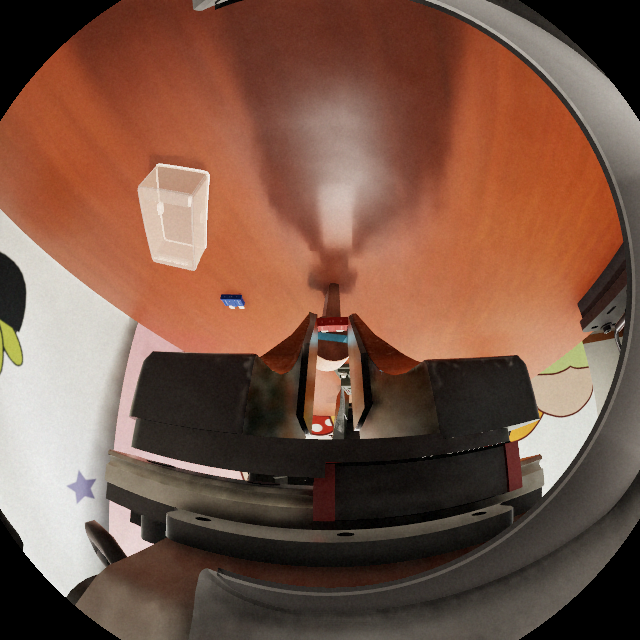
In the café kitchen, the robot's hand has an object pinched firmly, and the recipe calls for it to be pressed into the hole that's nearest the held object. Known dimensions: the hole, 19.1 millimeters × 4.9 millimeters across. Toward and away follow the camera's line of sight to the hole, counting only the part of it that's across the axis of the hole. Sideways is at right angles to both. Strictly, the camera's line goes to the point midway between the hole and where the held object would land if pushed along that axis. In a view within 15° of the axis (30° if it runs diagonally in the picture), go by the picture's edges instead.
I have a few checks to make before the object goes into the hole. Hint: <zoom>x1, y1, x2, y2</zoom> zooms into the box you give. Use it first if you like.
<zoom>290, 280, 390, 380</zoom>
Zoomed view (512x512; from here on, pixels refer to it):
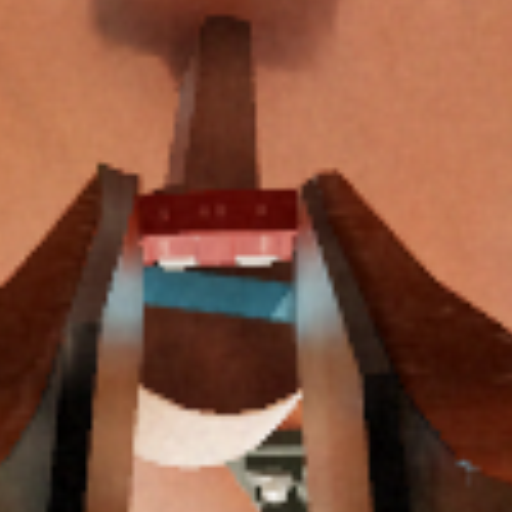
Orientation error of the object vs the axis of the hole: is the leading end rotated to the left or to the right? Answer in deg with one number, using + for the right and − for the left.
9
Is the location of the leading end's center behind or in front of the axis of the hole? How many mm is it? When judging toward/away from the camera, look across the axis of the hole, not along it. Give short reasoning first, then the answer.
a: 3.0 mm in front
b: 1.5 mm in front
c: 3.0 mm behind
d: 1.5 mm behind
Leading end at (216, 263), hole at (216, 293)
Gap along the axis ≈ 1.6 mm
Pushed straight in, it lands at (214, 268)
Its miss has a component of 20.9 px away from the viewer
Scale that way ≈ 7.03 px/mm
Offset = 20.9 / 7.03 = 3.0 mm
Final answer: c
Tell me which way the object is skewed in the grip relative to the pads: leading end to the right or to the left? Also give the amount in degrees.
right, 3 degrees
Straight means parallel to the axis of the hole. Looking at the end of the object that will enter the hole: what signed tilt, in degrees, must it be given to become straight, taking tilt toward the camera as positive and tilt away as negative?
13°
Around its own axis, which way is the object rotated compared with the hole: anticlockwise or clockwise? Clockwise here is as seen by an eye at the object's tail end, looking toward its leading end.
anticlockwise
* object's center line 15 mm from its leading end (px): (213, 225)
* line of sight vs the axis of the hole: 27 degrees
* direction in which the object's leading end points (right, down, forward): [0.07, 0.34, 0.94]
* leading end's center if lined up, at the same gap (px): (219, 288)
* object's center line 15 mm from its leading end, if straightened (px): (243, 209)
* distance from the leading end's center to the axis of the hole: 3.5 mm
